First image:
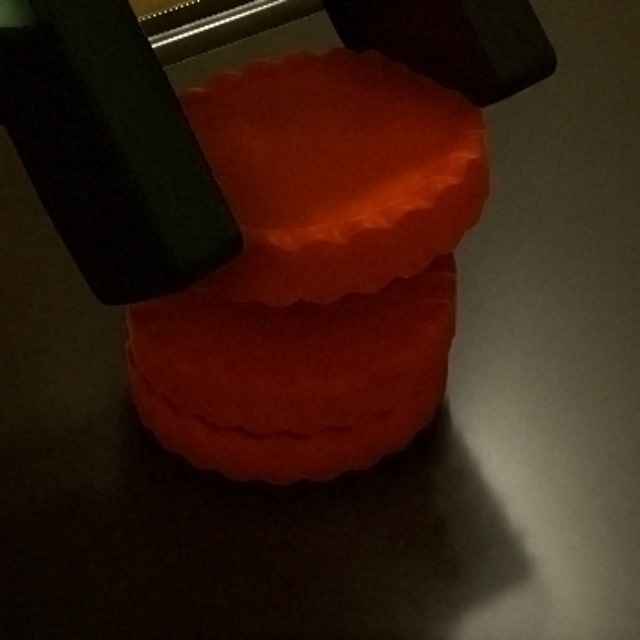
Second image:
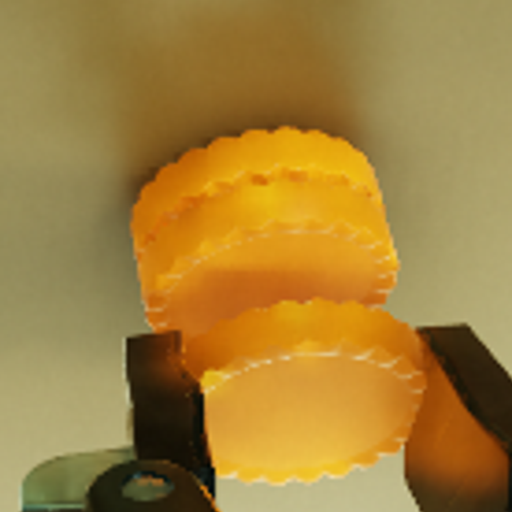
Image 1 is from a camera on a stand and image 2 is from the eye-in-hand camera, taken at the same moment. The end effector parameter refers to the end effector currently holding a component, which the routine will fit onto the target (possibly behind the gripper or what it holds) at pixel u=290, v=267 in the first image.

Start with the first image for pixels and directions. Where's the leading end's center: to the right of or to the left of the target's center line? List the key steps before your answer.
Leading end at (315, 197), target at (290, 267)
Gap along the axis ≈ 9.5 mm
Pushed straight on, it lands at (319, 278)
Its miss has a component of 28.4 px right
Scale that way ≈ 10.46 px/mm
Offset = 28.4 / 10.46 = 2.7 mm
So: Right
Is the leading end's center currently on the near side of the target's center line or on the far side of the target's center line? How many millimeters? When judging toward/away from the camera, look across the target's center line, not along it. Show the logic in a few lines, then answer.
The first image: leading end at (315, 197), target at (290, 267)
The second image: leading end at (293, 374), target at (272, 297)
Let g be the gap along the axis, d the offset away from the first image's camera, and s the offset to the right in the first image
s ≈ 2.7 mm
In the first image it looks 6.3 mm out along the axis: 0.79 g + 0.62 d - 0.01 s = 6.3
In the second image it looks 9.8 mm out along the axis: 0.86 g - 0.34 d + 0.39 s = 9.8
Solving: g = 9.4 mm, d = -1.8 mm
So: Near side, 1.8 mm
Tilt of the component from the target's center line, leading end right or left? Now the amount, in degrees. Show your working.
Leading end at (315, 197)
10 mm back along its center line: (300, 105)
If it were straight, that would be at (312, 105)
The difference has a component of 12.1 px left
At about 11.31 px/mm, that's 12.1 / 11.31 = 1.1 mm
Its tail end leans asin(1.1 / 10) = 6° that way, so its leading end points right
So: Right, 6°
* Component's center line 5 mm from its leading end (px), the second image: (299, 408)
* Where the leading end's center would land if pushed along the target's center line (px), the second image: (278, 309)
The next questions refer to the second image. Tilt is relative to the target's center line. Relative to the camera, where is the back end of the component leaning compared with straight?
Toward the camera
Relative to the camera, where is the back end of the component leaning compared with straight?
Toward the camera
